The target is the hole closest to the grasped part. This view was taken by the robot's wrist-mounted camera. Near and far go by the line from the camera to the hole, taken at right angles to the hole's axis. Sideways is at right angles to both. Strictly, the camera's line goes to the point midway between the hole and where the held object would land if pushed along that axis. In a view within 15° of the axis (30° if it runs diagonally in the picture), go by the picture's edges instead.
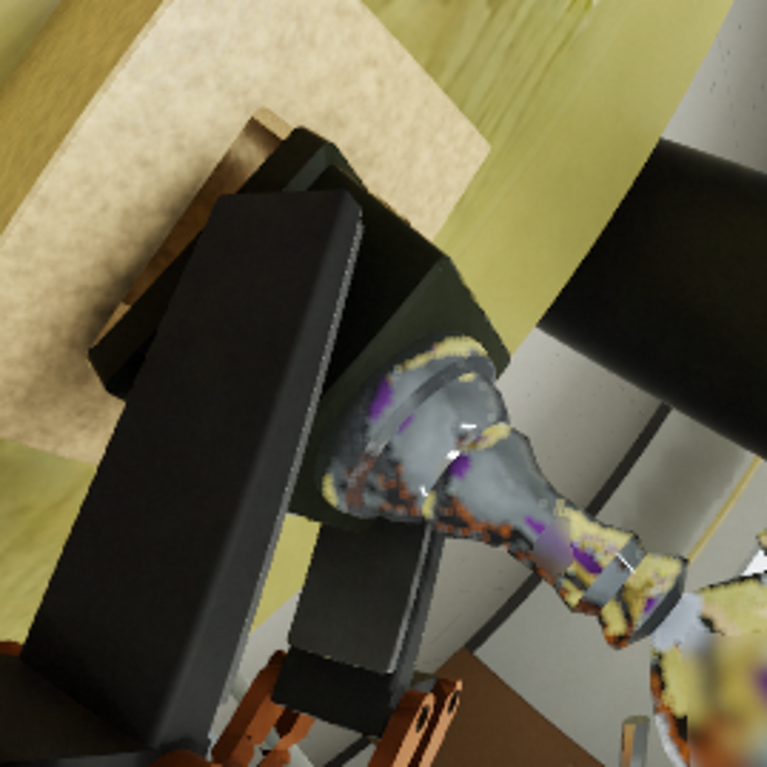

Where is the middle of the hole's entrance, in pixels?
x=266, y=287

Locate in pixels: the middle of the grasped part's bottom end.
x=267, y=305

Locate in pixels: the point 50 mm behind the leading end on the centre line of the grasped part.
x=477, y=482

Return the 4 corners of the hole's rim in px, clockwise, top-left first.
x=261, y=102, x=413, y=223, x=271, y=421, x=83, y=357

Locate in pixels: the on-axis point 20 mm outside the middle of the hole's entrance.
x=327, y=344

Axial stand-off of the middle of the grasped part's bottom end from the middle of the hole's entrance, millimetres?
3.8 mm

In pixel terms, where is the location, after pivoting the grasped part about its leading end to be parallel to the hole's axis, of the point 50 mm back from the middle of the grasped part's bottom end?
x=461, y=483

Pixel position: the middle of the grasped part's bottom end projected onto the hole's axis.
x=276, y=297

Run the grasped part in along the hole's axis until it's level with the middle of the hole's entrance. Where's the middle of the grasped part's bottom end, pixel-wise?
x=256, y=295

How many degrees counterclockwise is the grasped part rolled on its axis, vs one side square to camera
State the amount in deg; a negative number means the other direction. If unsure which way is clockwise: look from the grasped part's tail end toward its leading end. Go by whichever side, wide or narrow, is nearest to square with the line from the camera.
2

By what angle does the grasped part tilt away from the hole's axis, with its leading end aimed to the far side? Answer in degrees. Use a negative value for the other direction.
-5

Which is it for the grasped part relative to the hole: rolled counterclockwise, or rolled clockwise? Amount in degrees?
clockwise, 10 deg

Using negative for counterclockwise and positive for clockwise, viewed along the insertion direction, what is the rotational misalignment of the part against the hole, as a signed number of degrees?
+10°

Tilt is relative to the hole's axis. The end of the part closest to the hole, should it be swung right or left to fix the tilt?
It should be swung right.

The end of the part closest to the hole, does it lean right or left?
It leans left.
